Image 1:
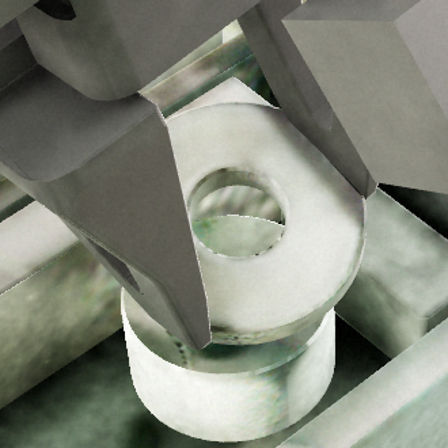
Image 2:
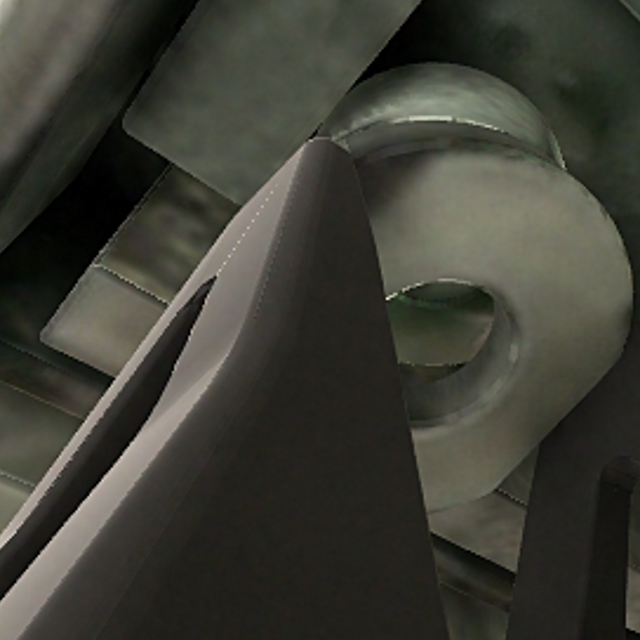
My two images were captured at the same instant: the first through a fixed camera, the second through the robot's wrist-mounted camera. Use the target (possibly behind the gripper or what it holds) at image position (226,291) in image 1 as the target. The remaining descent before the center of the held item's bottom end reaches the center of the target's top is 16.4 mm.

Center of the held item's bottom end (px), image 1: x=238, y=229
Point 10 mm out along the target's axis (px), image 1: x=223, y=256
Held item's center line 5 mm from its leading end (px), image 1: x=238, y=216
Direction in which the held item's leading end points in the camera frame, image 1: [-0.05, 0.43, 0.90]
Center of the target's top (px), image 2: x=434, y=258
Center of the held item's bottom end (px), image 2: x=419, y=320
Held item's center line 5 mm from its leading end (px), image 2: x=429, y=346
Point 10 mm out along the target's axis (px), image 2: x=432, y=304
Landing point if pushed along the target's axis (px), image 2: x=424, y=240
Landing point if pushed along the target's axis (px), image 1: x=242, y=288

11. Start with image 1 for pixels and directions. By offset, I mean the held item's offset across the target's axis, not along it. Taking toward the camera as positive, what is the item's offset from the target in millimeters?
-0.6 mm

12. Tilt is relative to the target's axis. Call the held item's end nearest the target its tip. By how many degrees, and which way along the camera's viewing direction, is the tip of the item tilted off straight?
16° away from the camera

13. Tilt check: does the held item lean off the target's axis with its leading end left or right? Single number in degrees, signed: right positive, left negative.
-2

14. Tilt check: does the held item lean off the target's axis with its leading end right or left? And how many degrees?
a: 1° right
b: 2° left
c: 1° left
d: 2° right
b

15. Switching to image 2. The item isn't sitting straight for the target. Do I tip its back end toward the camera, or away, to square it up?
Away

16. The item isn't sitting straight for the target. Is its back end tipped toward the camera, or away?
Toward
